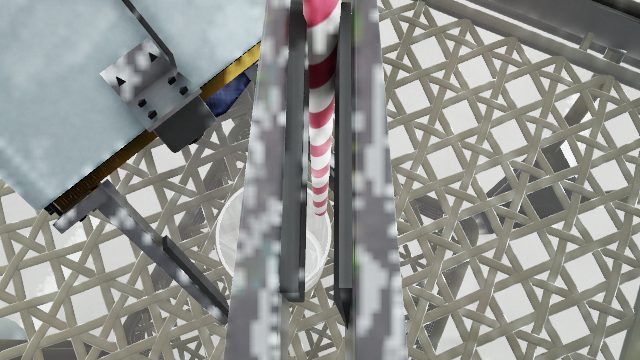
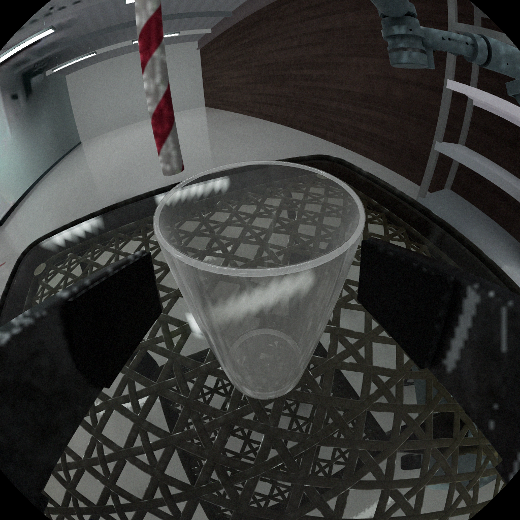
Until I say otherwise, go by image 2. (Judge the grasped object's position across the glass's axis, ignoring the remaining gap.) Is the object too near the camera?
No
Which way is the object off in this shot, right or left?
It's off to the left.
